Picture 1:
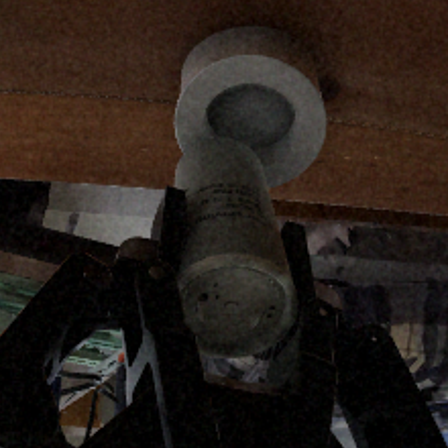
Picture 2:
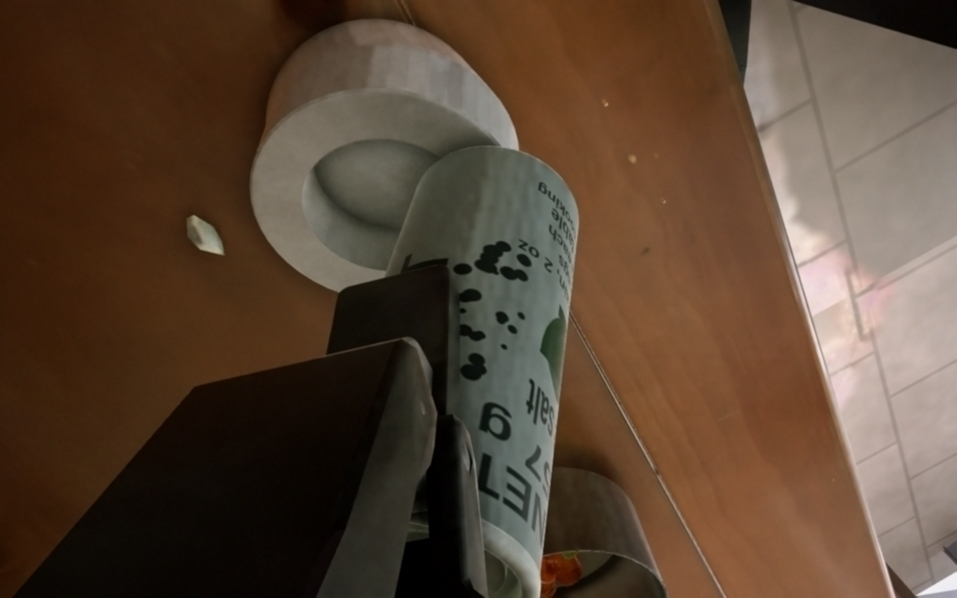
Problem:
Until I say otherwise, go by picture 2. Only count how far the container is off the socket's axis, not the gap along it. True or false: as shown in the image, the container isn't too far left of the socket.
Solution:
True
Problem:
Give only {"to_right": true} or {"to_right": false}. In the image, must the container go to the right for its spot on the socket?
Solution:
{"to_right": false}
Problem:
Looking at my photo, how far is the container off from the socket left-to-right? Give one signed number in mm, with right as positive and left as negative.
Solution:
+27.2 mm
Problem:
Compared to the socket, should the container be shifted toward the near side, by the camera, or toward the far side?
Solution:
Toward the far side, 4.6 mm.
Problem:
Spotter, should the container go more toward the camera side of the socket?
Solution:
No
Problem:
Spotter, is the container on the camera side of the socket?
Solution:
Yes
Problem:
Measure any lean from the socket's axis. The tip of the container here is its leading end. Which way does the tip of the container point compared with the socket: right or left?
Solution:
Right
